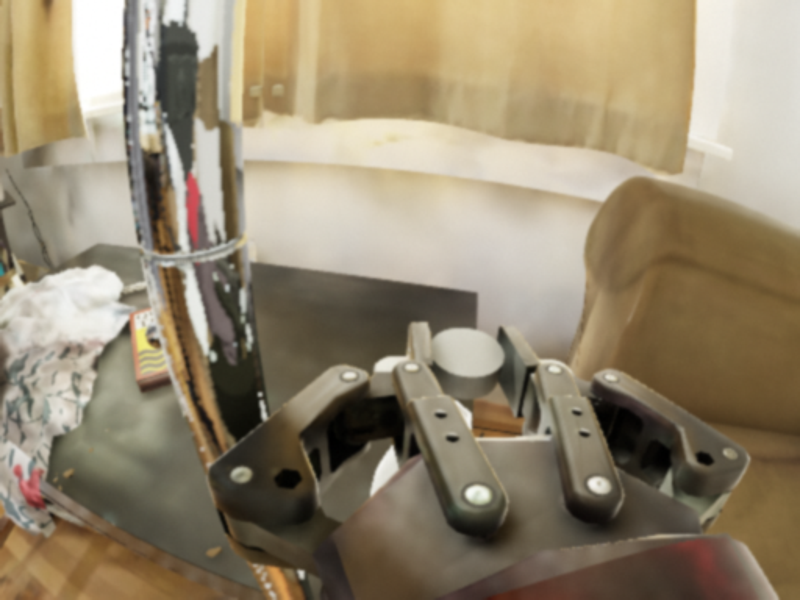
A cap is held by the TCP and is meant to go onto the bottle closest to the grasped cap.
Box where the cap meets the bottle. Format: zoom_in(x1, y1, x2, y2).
zoom_in(370, 320, 530, 480)
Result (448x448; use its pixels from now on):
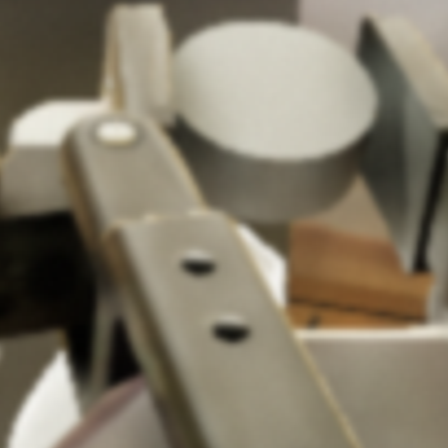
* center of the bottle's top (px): (208, 272)
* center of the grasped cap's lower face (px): (260, 148)
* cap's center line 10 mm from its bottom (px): (270, 96)
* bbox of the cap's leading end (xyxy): [159, 83, 359, 222]
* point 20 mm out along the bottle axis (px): (226, 172)
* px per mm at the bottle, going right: 6.6
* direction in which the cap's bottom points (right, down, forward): [-0.04, 0.84, 0.55]
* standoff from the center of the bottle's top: 20.3 mm
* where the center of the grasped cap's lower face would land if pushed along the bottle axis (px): (239, 249)
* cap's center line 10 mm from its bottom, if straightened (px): (270, 93)
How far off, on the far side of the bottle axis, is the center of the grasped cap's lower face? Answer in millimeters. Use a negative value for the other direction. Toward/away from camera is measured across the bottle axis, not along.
6.4
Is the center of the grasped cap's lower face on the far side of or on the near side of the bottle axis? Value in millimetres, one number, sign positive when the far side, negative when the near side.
6.4
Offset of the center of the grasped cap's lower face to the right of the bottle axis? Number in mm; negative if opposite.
4.1
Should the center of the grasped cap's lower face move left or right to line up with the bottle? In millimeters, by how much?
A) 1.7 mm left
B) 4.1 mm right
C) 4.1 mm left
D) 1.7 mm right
C
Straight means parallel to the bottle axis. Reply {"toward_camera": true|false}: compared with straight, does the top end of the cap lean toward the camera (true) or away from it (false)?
{"toward_camera": true}
